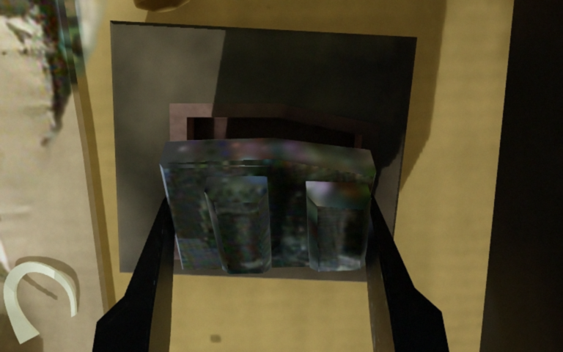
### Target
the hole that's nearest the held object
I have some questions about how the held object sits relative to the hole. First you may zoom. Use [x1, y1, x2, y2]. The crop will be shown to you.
[90, 2, 440, 352]
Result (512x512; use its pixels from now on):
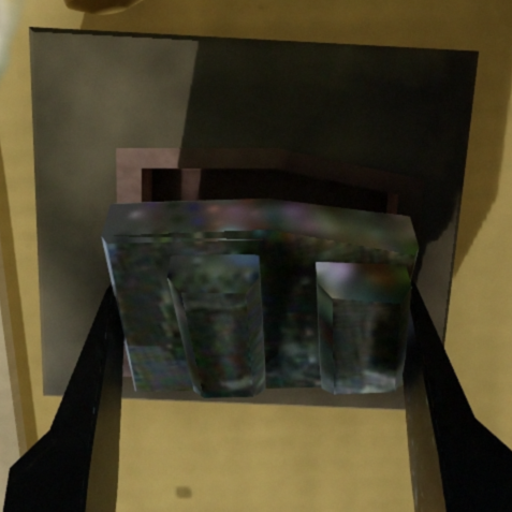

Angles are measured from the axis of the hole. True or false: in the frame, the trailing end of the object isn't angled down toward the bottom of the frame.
False

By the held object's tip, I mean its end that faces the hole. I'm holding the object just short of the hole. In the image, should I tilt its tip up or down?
Down

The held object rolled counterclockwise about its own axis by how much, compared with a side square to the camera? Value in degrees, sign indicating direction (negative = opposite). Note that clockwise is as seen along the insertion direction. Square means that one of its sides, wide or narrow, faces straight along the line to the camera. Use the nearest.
-1

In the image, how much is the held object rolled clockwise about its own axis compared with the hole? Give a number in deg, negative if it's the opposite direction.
-2

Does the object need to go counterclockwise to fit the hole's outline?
No

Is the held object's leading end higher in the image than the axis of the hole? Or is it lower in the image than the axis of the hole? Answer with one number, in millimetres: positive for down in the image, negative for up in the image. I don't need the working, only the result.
0.0

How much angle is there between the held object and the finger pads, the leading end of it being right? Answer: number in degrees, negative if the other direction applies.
0

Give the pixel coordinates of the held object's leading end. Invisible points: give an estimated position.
x=262, y=282

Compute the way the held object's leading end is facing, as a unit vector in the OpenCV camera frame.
[-0.03, -0.66, 0.75]

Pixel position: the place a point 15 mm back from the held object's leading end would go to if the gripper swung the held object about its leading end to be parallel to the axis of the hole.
x=261, y=305

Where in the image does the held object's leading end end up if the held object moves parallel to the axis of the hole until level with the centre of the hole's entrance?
x=263, y=268
